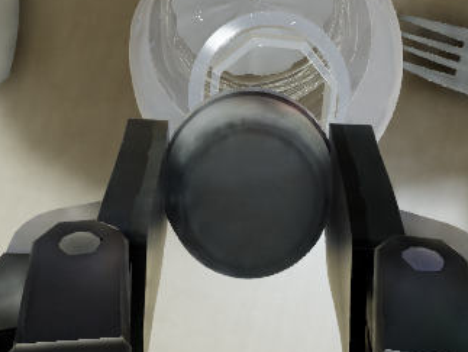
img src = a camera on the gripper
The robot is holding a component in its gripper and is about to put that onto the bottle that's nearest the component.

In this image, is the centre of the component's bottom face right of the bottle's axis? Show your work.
Leading end at (248, 174), bottle at (272, 102)
Gap along the axis ≈ 8.7 mm
Pushed straight on, it lands at (247, 159)
Its miss has a component of 25.4 px left
Scale that way ≈ 5.52 px/mm
Offset = 25.4 / 5.52 = 4.6 mm
Answer: no
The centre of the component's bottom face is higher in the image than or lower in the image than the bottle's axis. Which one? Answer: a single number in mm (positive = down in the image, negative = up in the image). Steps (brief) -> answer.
Leading end at (248, 174), bottle at (272, 102)
Gap along the axis ≈ 8.7 mm
Pushed straight on, it lands at (247, 159)
Its miss has a component of 56.7 px down in the image
Scale that way ≈ 5.59 px/mm
Offset = 56.7 / 5.59 = 10.1 mm
Answer: 10.1
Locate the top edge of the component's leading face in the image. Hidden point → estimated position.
(248, 86)
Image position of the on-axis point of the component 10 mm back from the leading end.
(249, 195)
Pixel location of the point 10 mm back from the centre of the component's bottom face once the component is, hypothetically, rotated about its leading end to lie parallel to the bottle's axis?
(249, 194)
